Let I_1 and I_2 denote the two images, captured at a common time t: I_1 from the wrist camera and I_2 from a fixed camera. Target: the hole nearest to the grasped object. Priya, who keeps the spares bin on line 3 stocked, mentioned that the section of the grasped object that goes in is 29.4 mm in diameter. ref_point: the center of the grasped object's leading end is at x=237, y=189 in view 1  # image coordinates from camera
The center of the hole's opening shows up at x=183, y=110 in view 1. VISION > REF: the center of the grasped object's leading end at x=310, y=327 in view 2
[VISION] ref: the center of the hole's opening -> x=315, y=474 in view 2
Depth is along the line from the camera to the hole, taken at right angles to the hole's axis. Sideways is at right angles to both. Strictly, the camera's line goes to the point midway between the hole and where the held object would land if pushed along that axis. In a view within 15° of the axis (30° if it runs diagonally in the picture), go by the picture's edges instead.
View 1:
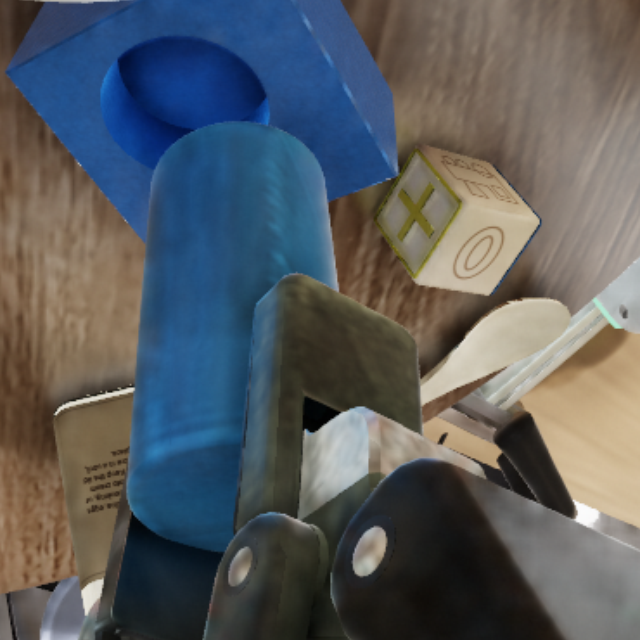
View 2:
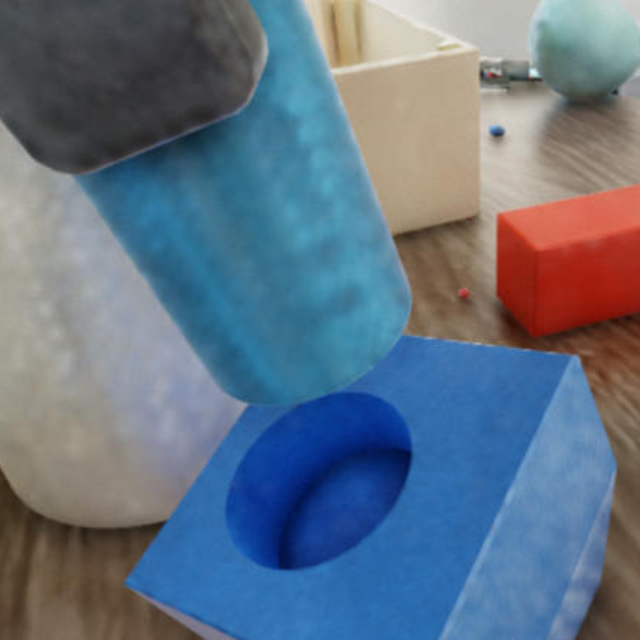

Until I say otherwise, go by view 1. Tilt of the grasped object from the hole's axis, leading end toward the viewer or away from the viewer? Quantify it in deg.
Toward, 1°
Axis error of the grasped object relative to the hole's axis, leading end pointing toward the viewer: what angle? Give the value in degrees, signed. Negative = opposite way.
1
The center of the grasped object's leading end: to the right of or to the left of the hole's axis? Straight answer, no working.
Right
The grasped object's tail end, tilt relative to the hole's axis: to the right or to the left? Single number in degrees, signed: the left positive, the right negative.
-6
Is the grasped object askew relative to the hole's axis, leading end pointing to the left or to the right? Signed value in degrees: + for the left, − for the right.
6
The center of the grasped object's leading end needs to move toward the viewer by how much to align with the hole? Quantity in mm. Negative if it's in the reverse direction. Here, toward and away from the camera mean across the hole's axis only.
-2
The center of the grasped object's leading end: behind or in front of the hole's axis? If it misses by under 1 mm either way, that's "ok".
In front
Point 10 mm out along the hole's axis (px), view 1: x=175, y=140
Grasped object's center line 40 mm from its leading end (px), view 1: x=241, y=377
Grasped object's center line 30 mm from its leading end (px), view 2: x=206, y=127
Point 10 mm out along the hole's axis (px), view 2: x=283, y=437
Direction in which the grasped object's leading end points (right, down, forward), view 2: [0.28, 0.66, 0.70]
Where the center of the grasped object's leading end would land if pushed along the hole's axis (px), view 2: x=379, y=425
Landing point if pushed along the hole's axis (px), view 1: x=249, y=113
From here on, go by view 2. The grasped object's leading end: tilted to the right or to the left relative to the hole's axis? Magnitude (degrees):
Left, 6°
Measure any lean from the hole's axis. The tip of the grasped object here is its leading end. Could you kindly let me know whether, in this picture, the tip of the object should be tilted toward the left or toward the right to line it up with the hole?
The tip should be tilted toward the right.
